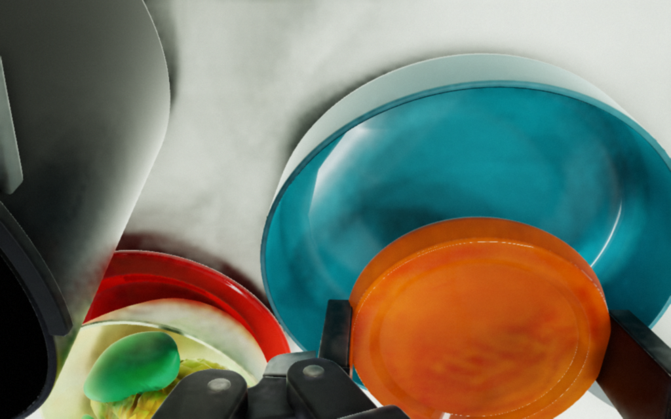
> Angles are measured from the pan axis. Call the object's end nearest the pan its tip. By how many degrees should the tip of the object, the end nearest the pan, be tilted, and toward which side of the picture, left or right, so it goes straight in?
2° to the right
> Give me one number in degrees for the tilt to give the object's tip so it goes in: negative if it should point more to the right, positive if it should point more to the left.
-2°
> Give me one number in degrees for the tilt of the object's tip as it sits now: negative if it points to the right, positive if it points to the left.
+2°
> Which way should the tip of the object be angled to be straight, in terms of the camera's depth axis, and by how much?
Toward the camera, 4°
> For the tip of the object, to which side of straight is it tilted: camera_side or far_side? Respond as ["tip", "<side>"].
["tip", "far_side"]
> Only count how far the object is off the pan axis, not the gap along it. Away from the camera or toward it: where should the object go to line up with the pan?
Toward it
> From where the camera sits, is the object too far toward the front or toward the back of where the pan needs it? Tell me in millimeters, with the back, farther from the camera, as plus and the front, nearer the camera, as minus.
+15 mm
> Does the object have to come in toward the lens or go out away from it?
in
